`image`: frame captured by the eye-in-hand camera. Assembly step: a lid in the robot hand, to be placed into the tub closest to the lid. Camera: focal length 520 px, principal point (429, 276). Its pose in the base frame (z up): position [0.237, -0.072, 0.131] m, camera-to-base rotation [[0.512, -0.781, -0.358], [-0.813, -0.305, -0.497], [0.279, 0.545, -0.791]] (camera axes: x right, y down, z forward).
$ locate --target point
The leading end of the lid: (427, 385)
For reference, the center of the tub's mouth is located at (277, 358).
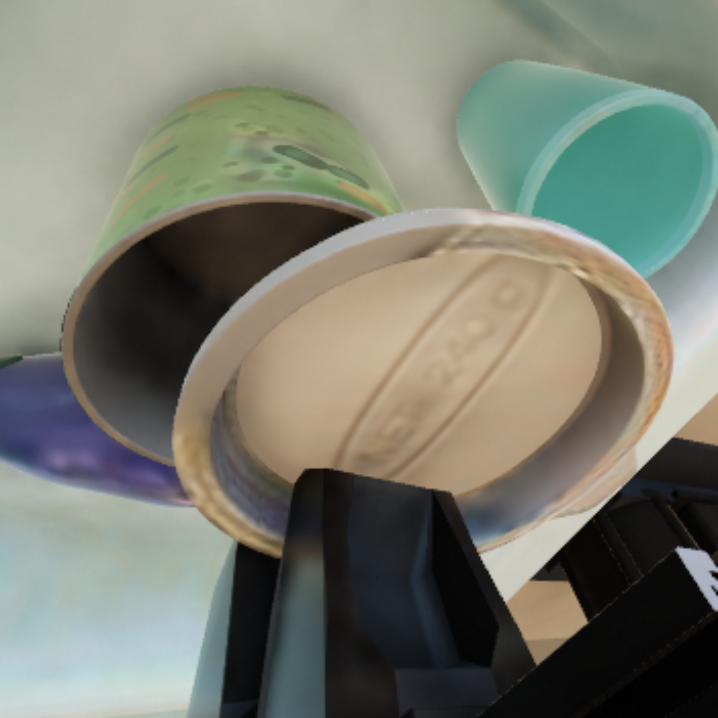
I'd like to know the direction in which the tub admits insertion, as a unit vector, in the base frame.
[0.00, 0.00, -1.00]

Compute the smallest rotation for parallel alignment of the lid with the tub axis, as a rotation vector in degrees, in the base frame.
[4, 3, 0]

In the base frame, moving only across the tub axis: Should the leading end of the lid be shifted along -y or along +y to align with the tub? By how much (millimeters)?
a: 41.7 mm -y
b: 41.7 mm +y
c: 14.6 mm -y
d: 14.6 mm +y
d

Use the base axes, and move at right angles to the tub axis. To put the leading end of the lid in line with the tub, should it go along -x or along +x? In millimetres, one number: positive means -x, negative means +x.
16.6

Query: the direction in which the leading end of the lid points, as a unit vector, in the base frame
[0.06, -0.08, -1.00]

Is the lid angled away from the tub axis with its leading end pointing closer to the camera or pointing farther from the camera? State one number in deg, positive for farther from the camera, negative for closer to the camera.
0

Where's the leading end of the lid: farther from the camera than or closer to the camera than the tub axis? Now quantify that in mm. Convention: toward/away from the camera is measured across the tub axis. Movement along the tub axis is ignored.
closer, 4.9 mm

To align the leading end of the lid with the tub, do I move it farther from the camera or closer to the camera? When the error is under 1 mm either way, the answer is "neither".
farther

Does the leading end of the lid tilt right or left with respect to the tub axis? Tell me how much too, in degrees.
right, 5°

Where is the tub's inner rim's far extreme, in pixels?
(311, 463)

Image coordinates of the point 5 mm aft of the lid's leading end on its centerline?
(434, 412)

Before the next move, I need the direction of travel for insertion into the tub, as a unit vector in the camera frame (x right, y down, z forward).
[-0.28, -0.55, 0.79]

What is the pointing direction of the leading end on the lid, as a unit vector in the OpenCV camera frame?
[-0.19, -0.56, 0.80]

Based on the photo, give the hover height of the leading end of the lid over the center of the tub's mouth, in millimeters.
18.8 mm

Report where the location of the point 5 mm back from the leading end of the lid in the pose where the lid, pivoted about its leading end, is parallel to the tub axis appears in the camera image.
(437, 411)

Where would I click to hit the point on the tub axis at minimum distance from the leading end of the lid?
(284, 447)

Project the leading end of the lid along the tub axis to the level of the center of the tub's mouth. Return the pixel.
(397, 308)

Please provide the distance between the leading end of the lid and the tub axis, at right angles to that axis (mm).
22.1 mm
